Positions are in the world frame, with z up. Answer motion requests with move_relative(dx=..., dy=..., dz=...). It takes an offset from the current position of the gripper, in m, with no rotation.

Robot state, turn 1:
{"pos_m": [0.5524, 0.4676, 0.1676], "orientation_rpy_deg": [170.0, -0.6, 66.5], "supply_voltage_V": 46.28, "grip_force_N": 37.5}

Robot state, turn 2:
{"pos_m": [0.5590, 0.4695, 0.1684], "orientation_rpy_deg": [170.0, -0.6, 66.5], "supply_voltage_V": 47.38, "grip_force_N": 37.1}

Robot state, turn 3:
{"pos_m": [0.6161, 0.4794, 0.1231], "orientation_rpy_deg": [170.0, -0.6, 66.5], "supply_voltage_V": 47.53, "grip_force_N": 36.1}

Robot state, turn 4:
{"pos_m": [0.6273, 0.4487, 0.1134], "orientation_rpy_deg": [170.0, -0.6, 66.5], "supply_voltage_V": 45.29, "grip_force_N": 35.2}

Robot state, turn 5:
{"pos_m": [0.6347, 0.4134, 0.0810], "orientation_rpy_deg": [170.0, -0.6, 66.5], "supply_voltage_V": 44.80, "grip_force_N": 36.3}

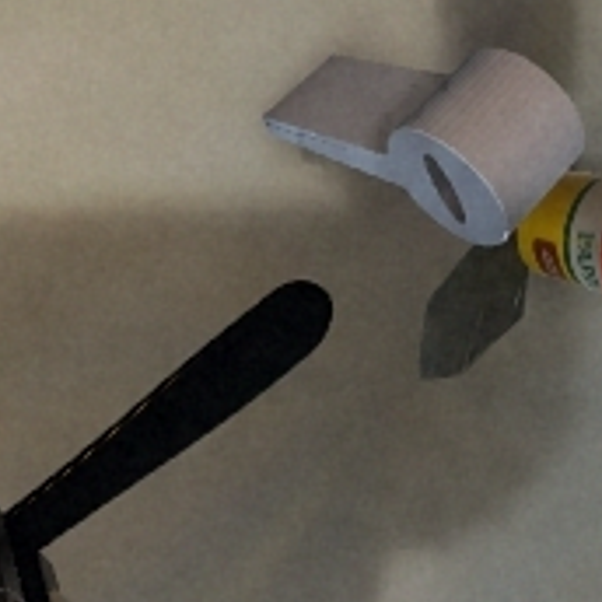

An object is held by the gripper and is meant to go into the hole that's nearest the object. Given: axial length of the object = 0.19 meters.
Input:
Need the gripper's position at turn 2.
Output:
[0.5590, 0.4695, 0.1684]

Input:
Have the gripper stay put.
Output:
move_relative(dx=0.0000, dy=0.0000, dz=0.0000)

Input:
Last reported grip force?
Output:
36.3 N
